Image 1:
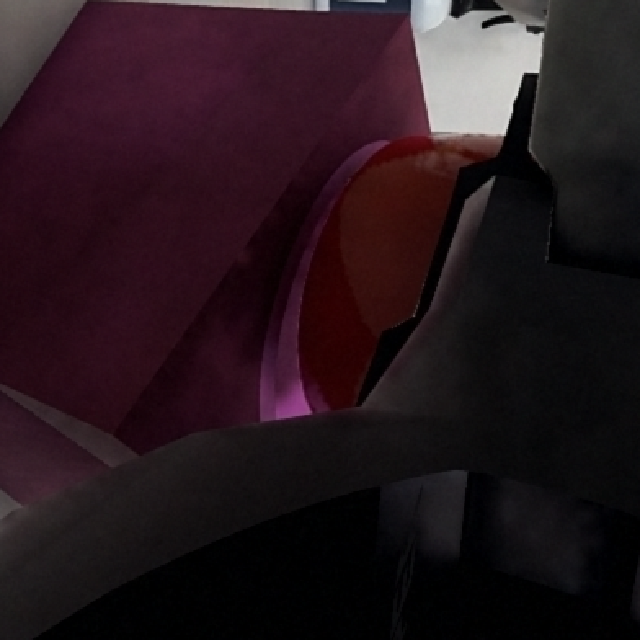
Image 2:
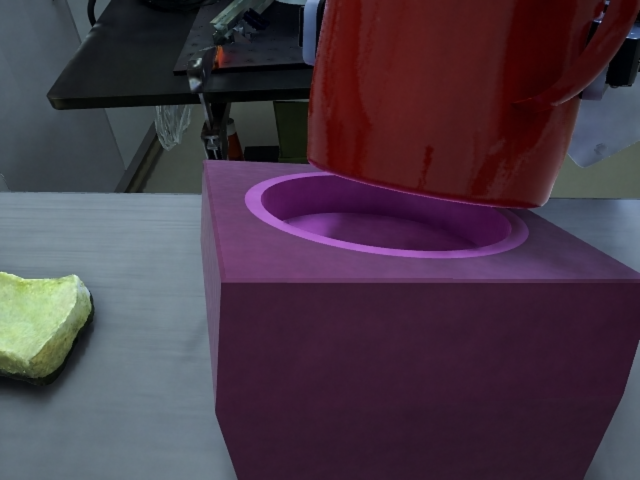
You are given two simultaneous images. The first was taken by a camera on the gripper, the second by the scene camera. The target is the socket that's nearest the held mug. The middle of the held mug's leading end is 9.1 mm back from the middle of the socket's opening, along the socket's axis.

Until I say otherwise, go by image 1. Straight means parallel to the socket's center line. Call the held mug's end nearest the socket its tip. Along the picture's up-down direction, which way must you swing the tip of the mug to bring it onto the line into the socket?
Downward
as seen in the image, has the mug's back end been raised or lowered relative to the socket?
it's been lowered.
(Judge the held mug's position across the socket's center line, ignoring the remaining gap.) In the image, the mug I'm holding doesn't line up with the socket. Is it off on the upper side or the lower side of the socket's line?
upper
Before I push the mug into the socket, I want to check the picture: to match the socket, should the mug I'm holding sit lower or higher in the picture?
lower
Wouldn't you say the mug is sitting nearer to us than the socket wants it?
Yes
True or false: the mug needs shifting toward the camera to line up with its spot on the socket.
False
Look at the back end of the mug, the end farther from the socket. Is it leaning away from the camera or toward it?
Toward it
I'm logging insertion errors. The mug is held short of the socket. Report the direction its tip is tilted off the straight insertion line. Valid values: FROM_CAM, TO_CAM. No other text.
FROM_CAM
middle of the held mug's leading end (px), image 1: (392, 283)
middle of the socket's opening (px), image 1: (364, 308)
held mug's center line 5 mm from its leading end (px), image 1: (408, 288)
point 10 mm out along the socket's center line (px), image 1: (397, 317)
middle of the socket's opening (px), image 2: (383, 206)
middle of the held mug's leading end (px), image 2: (420, 183)
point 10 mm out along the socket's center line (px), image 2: (387, 176)
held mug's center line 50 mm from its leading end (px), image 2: (453, 24)
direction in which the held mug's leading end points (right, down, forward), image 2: [-0.17, 0.96, 0.22]
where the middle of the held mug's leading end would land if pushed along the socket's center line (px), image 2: (416, 210)
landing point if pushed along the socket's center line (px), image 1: (361, 276)
